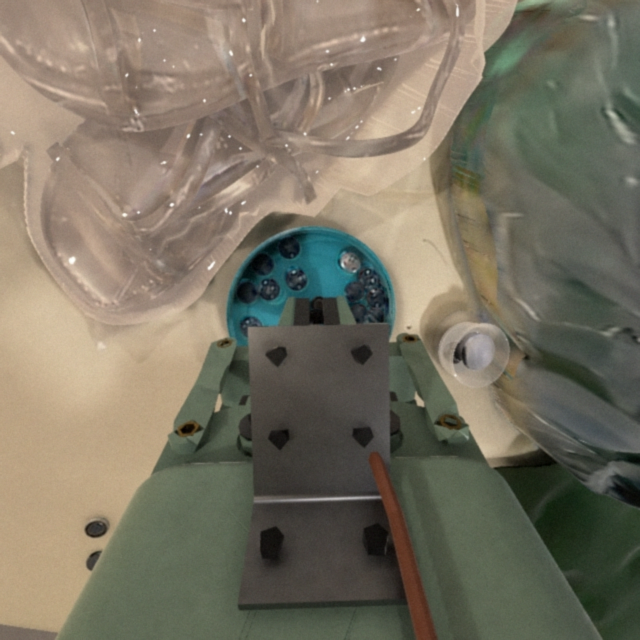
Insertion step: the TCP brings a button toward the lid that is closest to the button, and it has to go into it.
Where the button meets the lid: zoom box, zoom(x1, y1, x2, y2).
zoom(120, 110, 460, 450)
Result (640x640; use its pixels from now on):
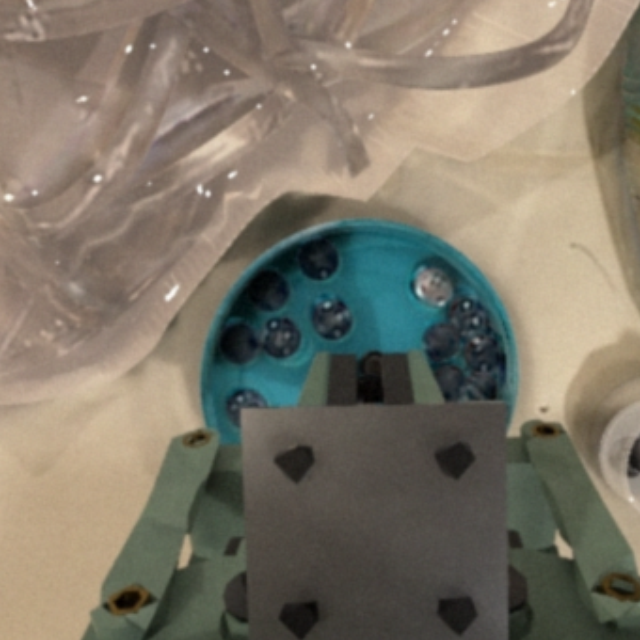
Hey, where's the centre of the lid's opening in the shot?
(369, 386)
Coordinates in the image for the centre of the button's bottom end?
(369, 391)
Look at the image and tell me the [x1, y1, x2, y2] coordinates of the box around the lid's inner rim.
[207, 226, 513, 534]
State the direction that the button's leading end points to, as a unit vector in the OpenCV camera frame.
[-0.03, -0.54, 0.84]
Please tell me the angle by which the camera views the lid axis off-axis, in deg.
15°
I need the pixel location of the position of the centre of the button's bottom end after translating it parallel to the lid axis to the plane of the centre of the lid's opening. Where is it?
(366, 388)
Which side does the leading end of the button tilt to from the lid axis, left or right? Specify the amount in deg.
Hard to tell from this view: somewhere between 3° left and 36° right. A closer look or another angle would help.
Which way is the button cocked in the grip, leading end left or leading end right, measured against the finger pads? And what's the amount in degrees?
Hard to tell from this view: probably between 33° left and 7° right. I'd look again from closer, or from another side.
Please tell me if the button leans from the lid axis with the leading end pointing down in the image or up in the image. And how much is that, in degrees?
Unclear from this view: probably between 39° up and 0°. A closer look or another angle would help.
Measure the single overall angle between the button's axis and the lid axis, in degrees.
25°
